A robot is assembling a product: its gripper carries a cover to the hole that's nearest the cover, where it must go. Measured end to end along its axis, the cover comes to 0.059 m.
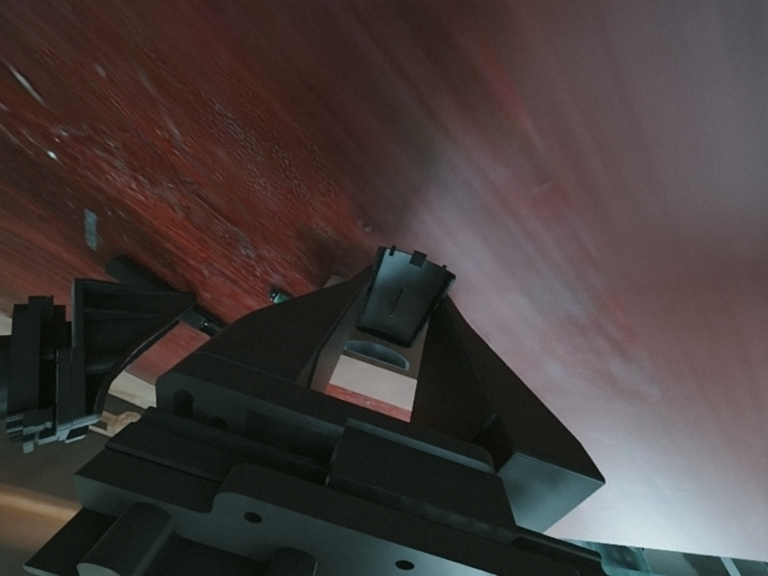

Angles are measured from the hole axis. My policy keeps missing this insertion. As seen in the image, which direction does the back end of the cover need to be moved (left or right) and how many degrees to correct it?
Left, 3 degrees
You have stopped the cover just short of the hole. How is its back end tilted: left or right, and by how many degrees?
Right, 3°
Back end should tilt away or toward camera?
toward
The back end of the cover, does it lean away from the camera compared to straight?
Yes
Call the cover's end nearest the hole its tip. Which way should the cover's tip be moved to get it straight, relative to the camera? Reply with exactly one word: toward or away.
away
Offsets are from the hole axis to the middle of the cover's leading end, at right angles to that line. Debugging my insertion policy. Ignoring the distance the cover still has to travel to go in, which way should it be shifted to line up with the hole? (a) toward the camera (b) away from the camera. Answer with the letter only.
a
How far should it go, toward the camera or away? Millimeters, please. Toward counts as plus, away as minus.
+2.0 mm
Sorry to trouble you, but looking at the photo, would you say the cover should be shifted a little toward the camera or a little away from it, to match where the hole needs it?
toward
